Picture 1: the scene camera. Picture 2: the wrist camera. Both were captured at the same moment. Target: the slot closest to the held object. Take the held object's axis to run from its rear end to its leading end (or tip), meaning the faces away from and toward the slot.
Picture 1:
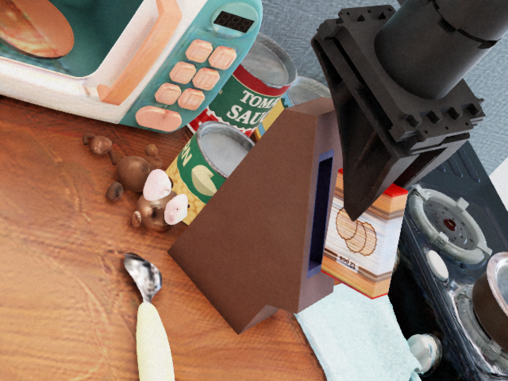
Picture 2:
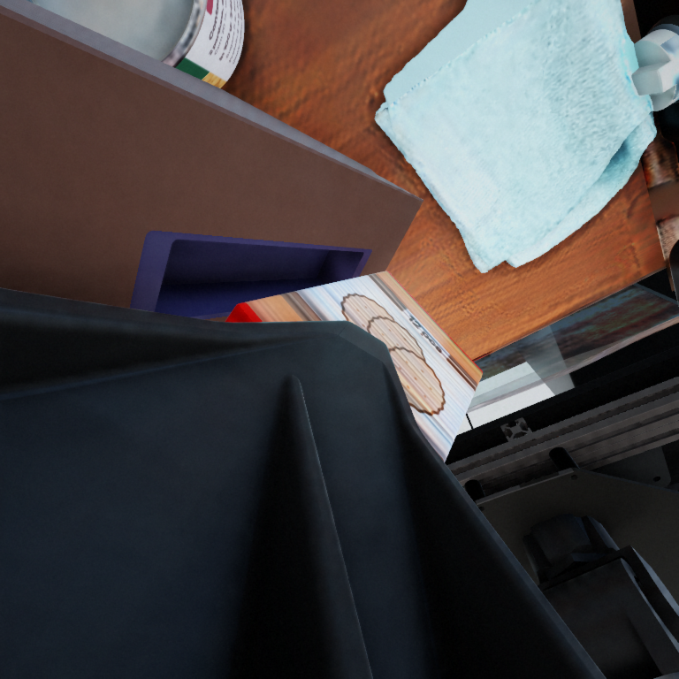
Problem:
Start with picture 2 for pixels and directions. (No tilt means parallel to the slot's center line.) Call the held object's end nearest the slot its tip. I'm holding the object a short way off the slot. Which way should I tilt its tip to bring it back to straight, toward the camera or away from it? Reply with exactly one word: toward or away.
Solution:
away

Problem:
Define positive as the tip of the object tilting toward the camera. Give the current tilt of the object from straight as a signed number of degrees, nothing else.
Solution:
11

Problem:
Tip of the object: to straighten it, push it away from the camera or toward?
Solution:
Away

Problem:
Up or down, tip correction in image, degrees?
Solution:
Down 11°

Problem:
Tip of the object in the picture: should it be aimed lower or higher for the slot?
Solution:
lower
